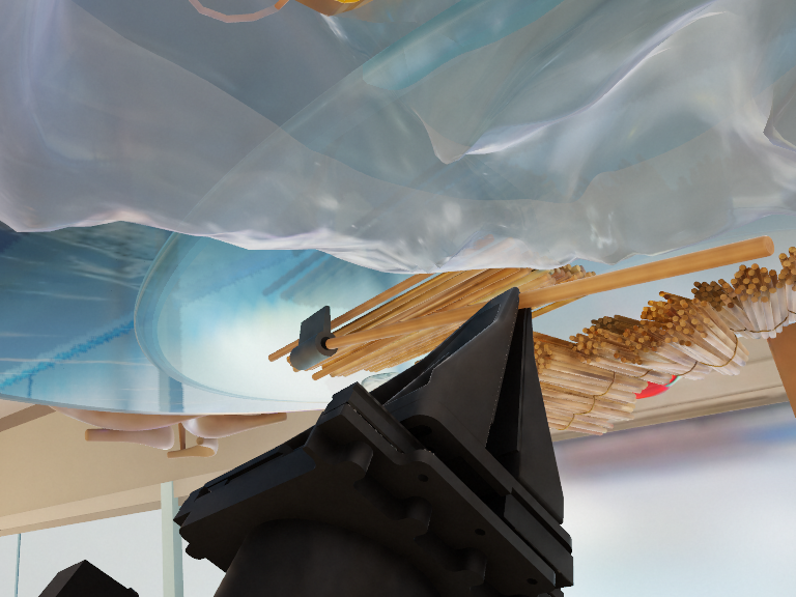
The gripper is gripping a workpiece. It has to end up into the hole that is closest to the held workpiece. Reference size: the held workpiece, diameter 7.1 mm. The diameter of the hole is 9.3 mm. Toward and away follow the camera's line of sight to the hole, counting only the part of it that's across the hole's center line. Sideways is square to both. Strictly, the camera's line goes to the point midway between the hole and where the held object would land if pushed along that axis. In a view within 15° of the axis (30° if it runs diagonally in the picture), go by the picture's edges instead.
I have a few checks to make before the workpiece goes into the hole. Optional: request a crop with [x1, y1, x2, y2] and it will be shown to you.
[270, 290, 380, 400]
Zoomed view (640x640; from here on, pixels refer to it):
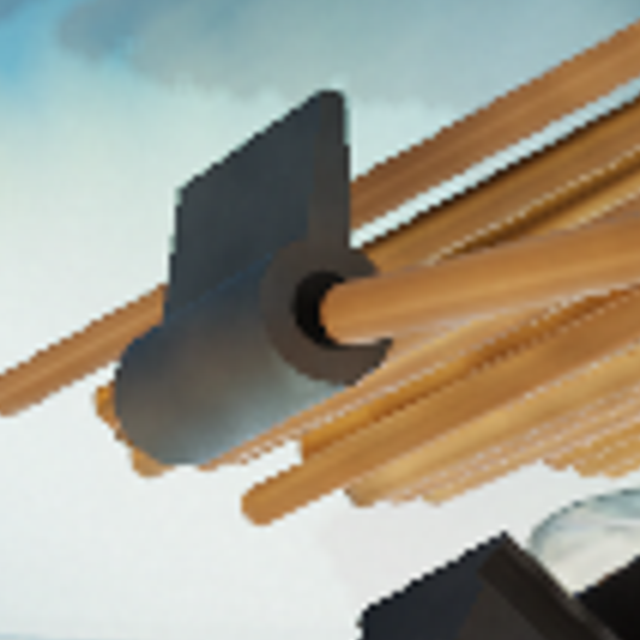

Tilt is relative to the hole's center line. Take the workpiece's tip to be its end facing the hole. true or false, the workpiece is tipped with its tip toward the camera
false

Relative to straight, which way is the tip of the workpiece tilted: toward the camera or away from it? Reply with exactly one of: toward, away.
away

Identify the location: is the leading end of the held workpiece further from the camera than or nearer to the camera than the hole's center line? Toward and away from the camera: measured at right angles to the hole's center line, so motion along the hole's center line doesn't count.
nearer

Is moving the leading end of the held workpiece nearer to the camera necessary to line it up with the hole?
no

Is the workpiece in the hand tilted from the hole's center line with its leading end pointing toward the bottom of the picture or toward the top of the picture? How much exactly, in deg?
up, 7°

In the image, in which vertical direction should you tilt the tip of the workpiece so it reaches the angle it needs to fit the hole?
Down
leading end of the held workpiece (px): (349, 313)
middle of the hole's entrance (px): (328, 309)
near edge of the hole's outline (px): (298, 326)
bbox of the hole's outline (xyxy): [292, 270, 364, 348]
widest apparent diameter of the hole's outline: 82 px
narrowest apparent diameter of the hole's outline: 69 px
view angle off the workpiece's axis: 24°
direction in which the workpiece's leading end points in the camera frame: [-0.51, 0.17, 0.84]
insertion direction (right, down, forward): [-0.59, 0.34, 0.73]
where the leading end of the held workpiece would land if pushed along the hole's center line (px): (317, 331)
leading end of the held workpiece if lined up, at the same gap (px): (361, 290)
